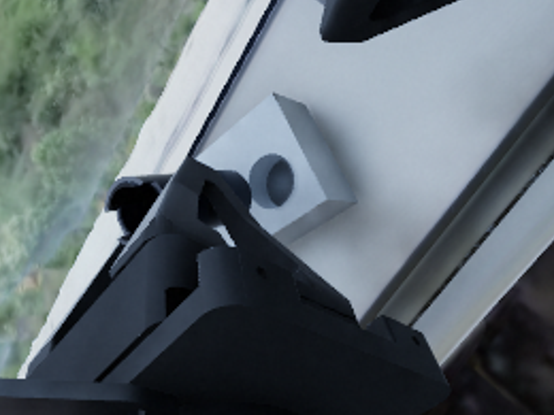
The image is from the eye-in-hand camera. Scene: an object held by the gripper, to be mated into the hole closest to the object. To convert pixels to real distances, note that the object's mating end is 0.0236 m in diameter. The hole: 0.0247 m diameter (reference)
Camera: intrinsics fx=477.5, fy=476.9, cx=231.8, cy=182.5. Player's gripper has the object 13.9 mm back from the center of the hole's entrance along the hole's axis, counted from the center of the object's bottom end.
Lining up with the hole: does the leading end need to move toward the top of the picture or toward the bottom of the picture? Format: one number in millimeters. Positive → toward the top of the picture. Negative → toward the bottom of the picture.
8.5
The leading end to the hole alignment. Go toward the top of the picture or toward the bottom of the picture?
Up
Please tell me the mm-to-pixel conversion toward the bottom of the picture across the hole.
2.2
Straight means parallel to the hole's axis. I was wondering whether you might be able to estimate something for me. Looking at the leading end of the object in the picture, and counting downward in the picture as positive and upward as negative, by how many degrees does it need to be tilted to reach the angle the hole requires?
+6.8°
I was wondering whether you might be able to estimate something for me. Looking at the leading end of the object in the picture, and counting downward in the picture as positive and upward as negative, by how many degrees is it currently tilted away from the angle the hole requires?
-6.8°
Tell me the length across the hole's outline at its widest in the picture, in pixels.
55 px
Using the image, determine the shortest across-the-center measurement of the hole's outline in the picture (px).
46 px
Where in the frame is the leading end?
[229, 196]
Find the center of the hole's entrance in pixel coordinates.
[270, 181]
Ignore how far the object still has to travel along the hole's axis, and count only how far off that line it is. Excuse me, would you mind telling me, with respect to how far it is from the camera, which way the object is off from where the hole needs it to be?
Too far from the camera
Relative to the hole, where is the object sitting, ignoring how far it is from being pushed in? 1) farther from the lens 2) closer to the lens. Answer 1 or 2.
1
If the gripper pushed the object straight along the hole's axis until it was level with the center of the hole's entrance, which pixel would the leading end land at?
[248, 198]
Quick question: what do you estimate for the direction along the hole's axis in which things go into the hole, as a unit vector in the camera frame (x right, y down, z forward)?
[0.63, 0.07, 0.77]
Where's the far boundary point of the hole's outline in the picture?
[248, 179]
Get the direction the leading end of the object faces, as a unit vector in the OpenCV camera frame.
[0.54, -0.06, 0.84]
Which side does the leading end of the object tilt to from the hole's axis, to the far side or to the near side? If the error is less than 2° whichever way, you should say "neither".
Far side
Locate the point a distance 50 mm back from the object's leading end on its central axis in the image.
[151, 208]
